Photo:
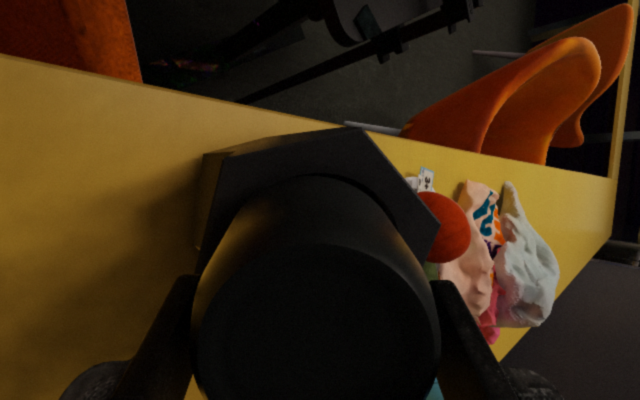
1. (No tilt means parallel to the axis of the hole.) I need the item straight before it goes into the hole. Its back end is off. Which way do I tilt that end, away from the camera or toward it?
Away from the camera.

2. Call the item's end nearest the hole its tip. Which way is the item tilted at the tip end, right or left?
Right

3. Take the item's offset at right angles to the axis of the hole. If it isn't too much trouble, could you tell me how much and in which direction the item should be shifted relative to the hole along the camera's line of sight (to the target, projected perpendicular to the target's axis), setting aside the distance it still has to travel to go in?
0.9 mm away from the camera

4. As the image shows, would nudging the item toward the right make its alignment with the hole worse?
No

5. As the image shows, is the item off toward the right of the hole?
No

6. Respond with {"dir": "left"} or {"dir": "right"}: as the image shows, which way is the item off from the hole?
{"dir": "left"}
